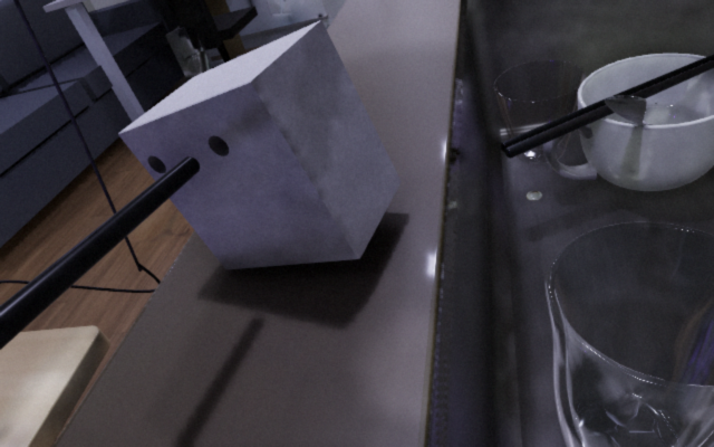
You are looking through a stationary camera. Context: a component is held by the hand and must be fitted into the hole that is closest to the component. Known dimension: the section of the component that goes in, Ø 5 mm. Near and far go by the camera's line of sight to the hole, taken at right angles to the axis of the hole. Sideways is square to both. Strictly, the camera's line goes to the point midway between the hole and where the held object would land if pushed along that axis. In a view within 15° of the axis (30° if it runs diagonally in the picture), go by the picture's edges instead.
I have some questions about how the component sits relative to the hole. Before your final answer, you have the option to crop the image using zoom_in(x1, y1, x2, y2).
zoom_in(120, 90, 270, 240)
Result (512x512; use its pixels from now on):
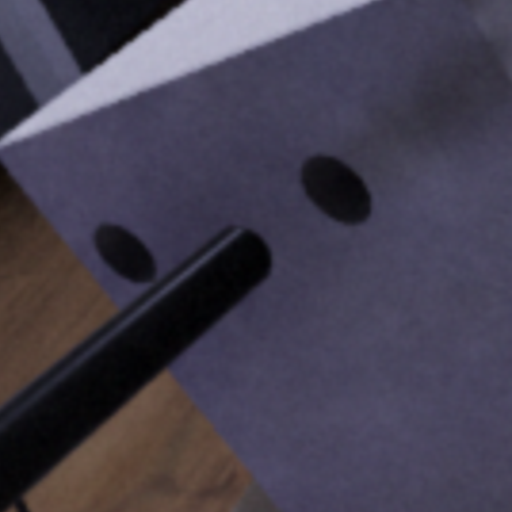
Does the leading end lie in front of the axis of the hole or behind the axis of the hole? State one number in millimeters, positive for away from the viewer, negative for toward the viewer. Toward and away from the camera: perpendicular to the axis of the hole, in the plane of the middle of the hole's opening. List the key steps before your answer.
Leading end at [251, 247], hole at [335, 190]
Gap along the axis ≈ 4.6 mm
Pushed straight in, it lands at [288, 212]
Its miss has a component of 49.4 px away from the viewer
Scale that way ≈ 8.5 px/mm
Offset = 49.4 / 8.5 = 5.8 mm
Answer: 5.8
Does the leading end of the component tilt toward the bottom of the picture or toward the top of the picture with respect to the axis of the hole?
down
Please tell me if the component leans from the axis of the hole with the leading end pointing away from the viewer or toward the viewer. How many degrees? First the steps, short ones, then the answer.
If it were straight, the component would be seen about 54° from end-on
It's seen about 51° from end-on
Its back end leans 54 - 51 = 3° toward the viewer, so its leading end points away from the viewer
Answer: away, 3°
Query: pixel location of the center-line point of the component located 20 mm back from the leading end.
[63, 407]
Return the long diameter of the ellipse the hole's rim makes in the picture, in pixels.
86 px
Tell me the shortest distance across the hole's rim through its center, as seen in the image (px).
51 px
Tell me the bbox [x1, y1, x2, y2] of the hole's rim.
[300, 154, 371, 224]
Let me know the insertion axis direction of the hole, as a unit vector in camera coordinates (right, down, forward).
[0.38, -0.65, 0.66]
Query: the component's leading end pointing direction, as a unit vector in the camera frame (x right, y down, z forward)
[0.36, -0.60, 0.72]
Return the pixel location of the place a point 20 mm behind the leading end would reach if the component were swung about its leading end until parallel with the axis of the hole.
[64, 423]
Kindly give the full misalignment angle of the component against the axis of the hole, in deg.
4°
